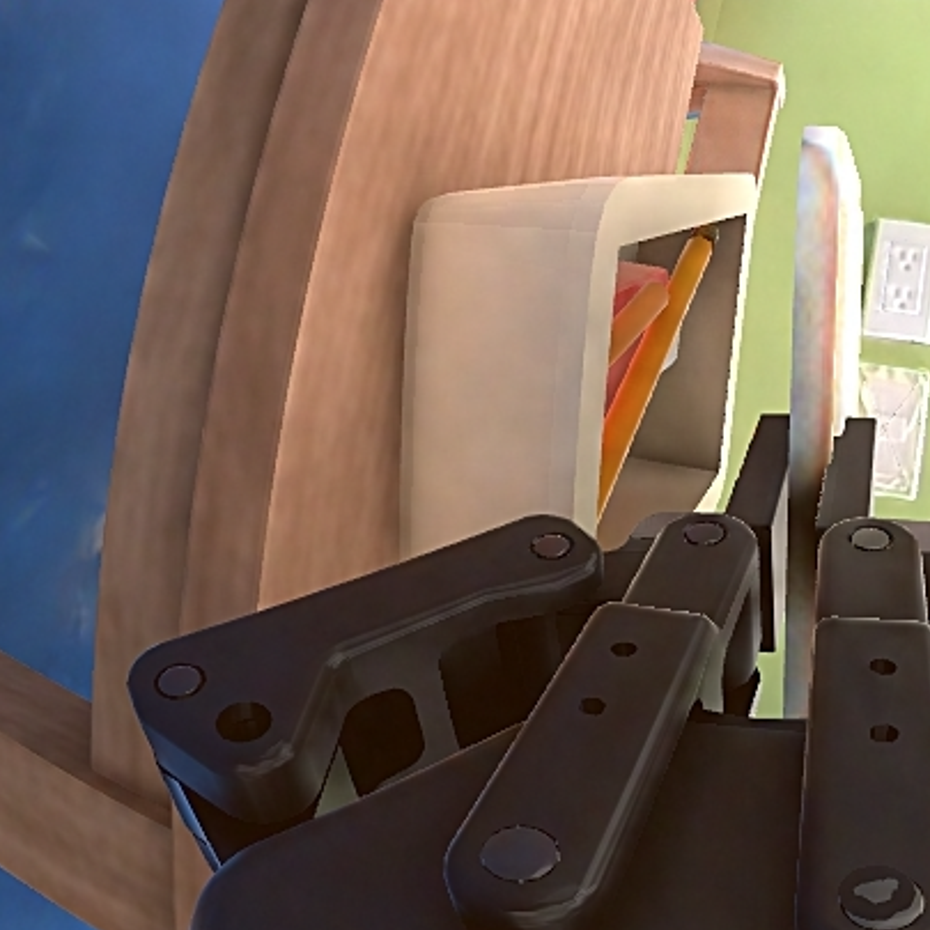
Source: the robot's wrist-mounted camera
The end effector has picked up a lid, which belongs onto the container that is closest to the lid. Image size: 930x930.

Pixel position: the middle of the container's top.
(683, 393)
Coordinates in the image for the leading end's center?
(820, 416)
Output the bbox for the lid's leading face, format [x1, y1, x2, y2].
[780, 112, 841, 859]
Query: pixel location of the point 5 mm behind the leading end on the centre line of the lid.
(842, 416)
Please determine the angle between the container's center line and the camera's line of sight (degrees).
78°
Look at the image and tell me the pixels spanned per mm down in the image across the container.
3.9
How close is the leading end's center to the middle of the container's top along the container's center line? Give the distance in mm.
36.9 mm
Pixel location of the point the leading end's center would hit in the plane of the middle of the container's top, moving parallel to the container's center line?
(666, 392)
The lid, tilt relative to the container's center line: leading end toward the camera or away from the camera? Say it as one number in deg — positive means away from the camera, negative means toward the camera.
-1
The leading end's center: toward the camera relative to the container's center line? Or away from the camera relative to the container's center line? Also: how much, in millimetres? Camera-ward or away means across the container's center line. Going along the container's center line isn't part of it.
Unclear from this view: probably between 28.0 mm toward and 15.0 mm toward. I'd look again from closer, or from another side.
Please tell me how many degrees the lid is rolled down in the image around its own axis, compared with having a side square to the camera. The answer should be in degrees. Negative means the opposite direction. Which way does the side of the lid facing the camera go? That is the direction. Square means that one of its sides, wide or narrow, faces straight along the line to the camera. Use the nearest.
11
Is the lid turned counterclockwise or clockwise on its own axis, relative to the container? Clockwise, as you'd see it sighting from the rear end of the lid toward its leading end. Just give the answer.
clockwise
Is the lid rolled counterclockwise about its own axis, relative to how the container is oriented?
no
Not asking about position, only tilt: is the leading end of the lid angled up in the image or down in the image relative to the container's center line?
down
